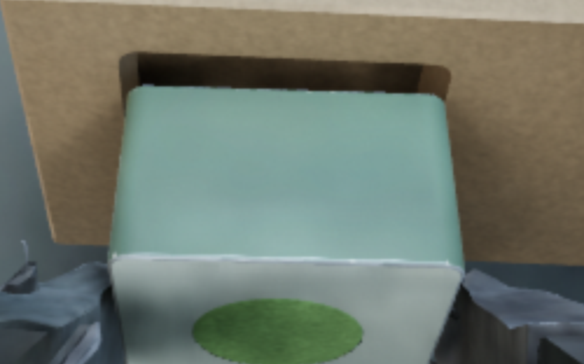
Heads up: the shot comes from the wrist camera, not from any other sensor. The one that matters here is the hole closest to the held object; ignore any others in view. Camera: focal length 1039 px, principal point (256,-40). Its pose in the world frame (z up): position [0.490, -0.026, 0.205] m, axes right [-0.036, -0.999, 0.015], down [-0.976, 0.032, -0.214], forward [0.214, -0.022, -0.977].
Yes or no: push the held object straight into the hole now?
No. Move the held object 4 mm toward the viewer. Then push it straight in.
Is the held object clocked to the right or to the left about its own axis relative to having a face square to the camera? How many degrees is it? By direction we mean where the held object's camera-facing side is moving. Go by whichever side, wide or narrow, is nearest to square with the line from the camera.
right, 2 deg
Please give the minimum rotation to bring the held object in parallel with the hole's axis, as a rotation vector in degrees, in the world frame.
[0, 1, 0]
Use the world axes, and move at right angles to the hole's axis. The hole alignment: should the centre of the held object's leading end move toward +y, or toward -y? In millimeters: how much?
0 mm
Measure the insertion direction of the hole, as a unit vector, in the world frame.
[0.86, -0.07, -0.51]
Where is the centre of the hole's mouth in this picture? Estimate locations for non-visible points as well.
(277,151)
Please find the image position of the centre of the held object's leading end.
(280,170)
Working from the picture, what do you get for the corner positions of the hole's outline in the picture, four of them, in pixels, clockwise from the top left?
(116,50), (455,65), (407,231), (134,220)
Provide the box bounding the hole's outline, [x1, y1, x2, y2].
[116, 50, 455, 231]
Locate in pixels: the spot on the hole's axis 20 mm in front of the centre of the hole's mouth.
(275,301)
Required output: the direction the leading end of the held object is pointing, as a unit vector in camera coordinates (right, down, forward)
[0.02, -0.74, 0.67]
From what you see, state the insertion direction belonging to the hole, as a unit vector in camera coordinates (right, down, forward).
[0.03, -0.73, 0.68]
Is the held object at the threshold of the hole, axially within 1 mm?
yes
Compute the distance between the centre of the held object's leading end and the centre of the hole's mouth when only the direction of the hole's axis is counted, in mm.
1 mm
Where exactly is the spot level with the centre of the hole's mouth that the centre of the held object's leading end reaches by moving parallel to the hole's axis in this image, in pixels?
(280,166)
